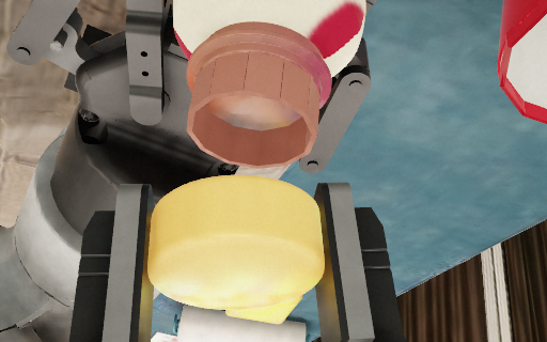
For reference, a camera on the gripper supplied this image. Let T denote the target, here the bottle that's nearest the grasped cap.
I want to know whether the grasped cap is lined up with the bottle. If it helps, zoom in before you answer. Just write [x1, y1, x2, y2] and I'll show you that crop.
[70, 10, 390, 330]
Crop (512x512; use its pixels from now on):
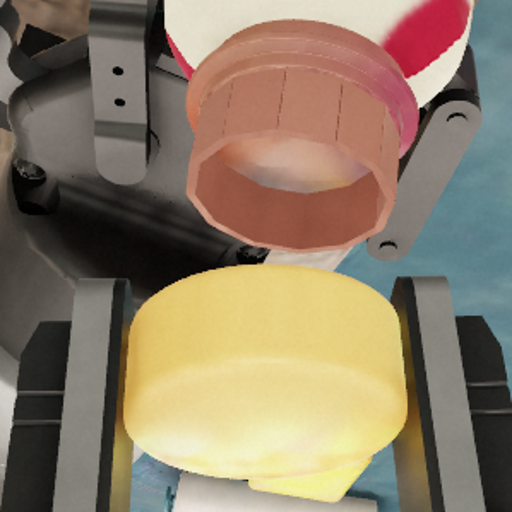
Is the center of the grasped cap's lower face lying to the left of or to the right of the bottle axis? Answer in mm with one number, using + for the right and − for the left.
-0.2
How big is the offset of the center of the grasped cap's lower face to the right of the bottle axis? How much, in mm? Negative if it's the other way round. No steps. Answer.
-0.2
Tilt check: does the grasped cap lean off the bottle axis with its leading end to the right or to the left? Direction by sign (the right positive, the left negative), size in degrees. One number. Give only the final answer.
-9.1
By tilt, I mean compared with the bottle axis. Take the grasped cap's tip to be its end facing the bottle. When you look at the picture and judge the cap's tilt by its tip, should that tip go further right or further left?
The tip should go further right.
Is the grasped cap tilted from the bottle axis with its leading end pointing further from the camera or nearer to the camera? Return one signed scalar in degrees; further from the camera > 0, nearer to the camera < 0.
2.3
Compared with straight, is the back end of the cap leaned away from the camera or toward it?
Toward the camera
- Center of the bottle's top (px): [289, 198]
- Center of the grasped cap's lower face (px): [267, 326]
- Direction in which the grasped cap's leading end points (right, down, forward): [-0.06, -0.84, 0.55]
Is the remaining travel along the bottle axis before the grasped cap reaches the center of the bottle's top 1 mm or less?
No
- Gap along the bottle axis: 23.1 mm
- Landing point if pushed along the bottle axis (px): [288, 197]
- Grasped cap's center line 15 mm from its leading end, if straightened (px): [252, 422]
